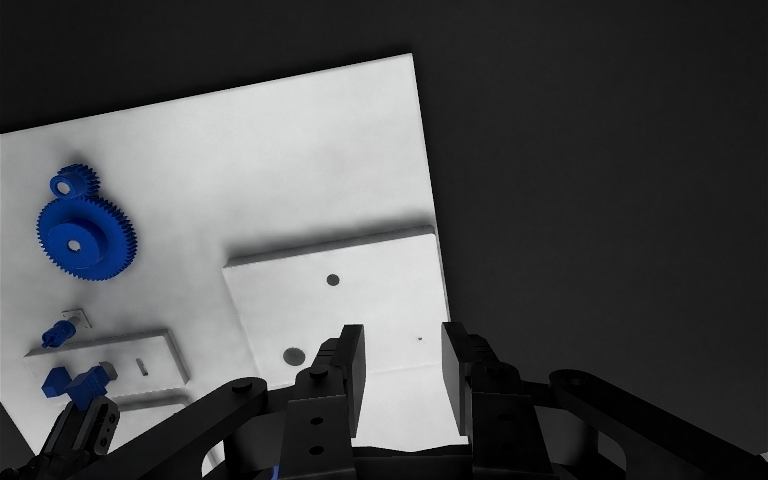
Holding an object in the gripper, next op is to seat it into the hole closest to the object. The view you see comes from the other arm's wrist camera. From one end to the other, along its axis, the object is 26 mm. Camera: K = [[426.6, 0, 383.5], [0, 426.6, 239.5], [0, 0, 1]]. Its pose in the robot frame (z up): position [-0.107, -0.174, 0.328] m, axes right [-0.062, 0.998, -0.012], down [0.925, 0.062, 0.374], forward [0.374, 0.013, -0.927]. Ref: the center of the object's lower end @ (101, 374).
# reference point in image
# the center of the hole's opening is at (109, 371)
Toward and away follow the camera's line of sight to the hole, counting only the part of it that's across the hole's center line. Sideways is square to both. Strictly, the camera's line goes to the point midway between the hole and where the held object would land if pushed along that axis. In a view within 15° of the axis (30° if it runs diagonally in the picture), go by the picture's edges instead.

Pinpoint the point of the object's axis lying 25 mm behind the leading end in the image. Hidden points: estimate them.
(80, 397)

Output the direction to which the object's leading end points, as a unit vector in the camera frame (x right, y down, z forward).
[0.00, -0.36, 0.93]

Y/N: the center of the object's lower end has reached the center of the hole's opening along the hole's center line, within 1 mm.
no

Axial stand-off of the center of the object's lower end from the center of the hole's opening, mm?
8.3 mm

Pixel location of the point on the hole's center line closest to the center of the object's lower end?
(102, 378)

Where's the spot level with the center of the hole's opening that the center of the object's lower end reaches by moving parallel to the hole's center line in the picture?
(108, 367)

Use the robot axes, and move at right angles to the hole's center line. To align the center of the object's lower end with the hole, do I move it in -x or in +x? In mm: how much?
+x, 3.7 mm

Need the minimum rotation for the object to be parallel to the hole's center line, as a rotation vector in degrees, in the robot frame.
[0, 1, 0]

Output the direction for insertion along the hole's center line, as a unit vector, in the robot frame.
[0.00, 0.00, -1.00]

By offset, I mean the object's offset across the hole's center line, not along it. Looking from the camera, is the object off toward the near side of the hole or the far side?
Near side
